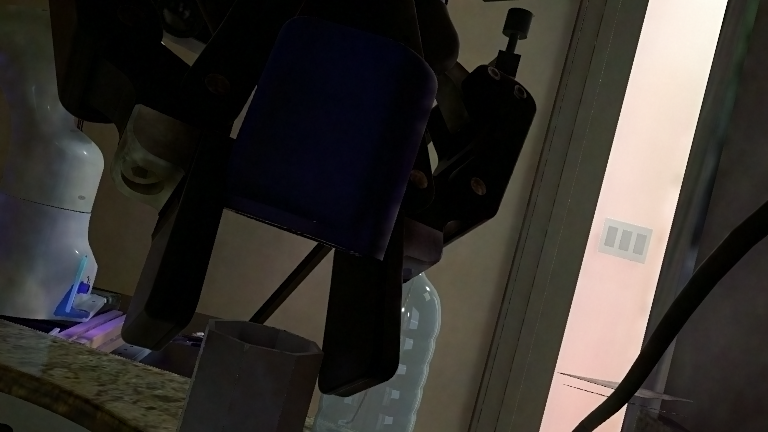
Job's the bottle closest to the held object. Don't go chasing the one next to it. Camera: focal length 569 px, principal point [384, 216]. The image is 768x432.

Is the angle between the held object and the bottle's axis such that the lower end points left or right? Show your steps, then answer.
Lower end at [297, 233]
30 mm back along its center line: [348, 94]
If it were straight, that would be at [338, 89]
The difference has a component of 10.5 px right
At about 5.01 px/mm, that's 10.5 / 5.01 = 2.1 mm
Its upper end leans asin(2.1 / 30) = 4° that way, so its lower end points left
Answer: left
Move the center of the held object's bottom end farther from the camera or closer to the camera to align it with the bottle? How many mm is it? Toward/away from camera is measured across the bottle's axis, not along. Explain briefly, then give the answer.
Lower end at [297, 233], bottle at [266, 336]
Gap along the axis ≈ 20.8 mm
Pushed straight on, it lands at [268, 336]
Its miss has a component of 0.1 px farther from the camera
Scale that way ≈ 1.03 px/mm
Offset = 0.1 / 1.03 = 0.1 mm
Answer: 0.1 mm closer
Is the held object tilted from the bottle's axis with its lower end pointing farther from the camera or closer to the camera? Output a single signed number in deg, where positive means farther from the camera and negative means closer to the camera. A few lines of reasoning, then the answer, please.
Lower end at [297, 233]
30 mm back along its center line: [348, 94]
If it were straight, that would be at [338, 89]
The difference has a component of 1.3 px farther from the camera
At about 1.21 px/mm, that's 1.3 / 1.21 = 1.1 mm
Its upper end leans asin(1.1 / 30) = 2° that way, so its lower end points closer to the camera
Answer: -2
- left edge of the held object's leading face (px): [210, 203]
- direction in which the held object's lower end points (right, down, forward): [-0.33, 0.94, -0.10]
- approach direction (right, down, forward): [-0.27, 0.96, -0.06]
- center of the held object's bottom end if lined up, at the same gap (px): [295, 233]
